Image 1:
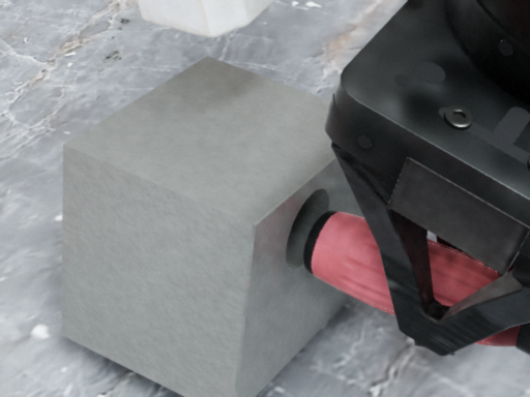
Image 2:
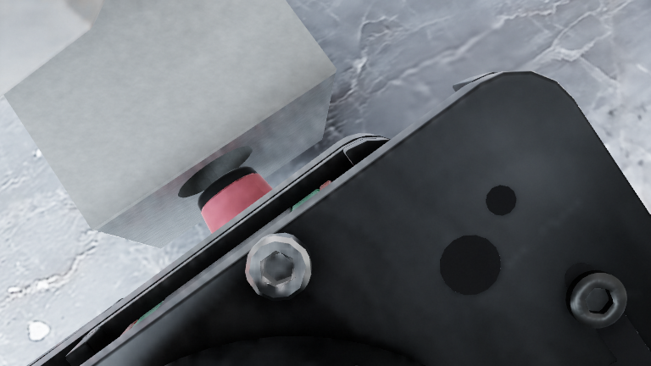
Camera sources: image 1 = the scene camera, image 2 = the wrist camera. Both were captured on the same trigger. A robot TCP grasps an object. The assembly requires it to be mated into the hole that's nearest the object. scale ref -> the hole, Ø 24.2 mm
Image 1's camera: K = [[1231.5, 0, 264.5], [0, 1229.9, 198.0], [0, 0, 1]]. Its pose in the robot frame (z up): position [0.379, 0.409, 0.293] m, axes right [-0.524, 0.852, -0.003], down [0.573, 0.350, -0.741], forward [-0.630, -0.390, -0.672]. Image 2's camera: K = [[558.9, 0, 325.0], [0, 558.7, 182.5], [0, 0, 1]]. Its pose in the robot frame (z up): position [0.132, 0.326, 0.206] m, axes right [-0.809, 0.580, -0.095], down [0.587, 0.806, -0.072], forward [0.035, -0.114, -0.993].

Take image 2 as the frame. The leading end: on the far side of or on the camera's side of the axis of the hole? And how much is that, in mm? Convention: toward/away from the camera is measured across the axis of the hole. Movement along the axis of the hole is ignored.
Far side, 2 mm
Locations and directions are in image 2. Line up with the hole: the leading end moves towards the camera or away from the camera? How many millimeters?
Towards, 2 mm
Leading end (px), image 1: (314, 238)
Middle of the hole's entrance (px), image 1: (307, 229)
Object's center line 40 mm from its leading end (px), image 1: (445, 290)
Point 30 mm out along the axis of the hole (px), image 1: (403, 268)
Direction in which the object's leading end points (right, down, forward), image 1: [-0.86, -0.34, 0.39]
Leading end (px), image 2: (221, 181)
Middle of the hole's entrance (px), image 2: (216, 172)
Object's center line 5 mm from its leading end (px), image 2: (231, 195)
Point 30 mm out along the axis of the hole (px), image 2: (278, 261)
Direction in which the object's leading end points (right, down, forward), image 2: [-0.59, -0.80, 0.12]
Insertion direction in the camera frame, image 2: [-0.58, -0.81, 0.11]
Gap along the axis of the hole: 2 mm
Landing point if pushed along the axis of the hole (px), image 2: (216, 174)
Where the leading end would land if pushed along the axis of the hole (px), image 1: (306, 235)
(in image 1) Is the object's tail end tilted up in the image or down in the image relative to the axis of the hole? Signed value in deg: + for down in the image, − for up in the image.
-1
